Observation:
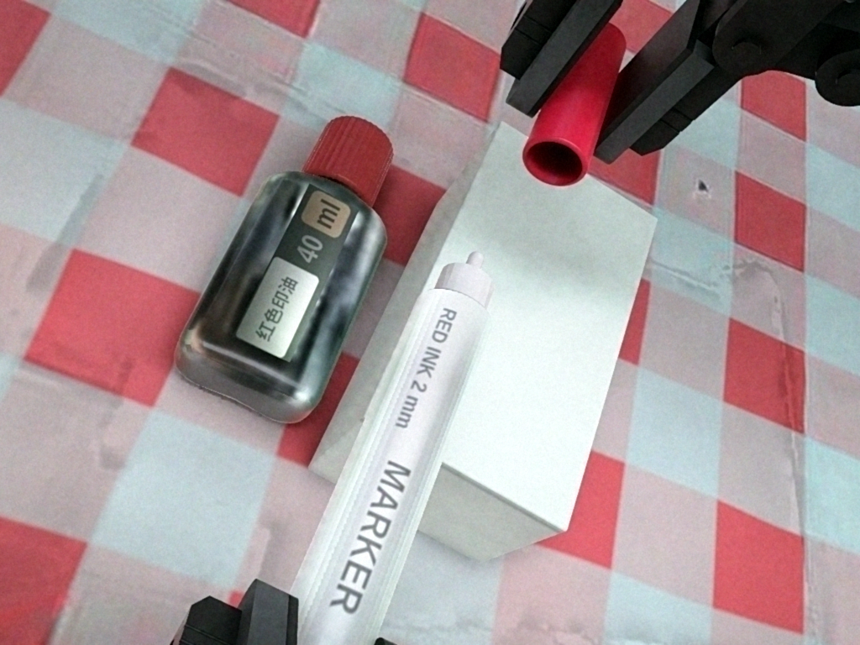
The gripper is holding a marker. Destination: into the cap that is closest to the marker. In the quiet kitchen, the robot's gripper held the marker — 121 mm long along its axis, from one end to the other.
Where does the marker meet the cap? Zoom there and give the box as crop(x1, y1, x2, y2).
crop(280, 120, 670, 510)
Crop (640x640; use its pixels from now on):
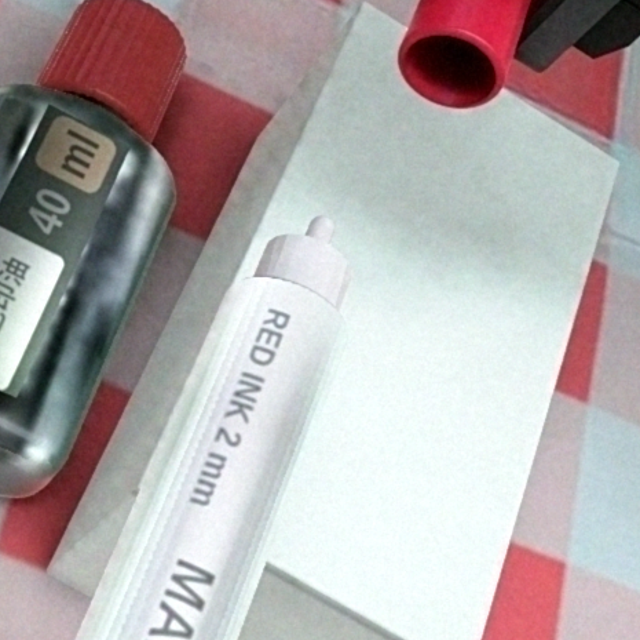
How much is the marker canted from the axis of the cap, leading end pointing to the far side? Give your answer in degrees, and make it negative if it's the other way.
-1
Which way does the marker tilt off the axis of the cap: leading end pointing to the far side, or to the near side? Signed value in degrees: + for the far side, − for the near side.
-1
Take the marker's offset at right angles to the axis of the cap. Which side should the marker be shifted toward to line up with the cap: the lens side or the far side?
the lens side
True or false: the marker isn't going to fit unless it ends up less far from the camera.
True
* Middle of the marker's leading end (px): (326, 218)
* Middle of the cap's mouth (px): (449, 71)
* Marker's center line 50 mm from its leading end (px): (173, 597)
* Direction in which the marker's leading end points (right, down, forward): [0.33, -0.79, 0.51]
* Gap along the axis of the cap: 27 mm
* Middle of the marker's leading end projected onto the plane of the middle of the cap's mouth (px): (391, 58)
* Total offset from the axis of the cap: 8 mm
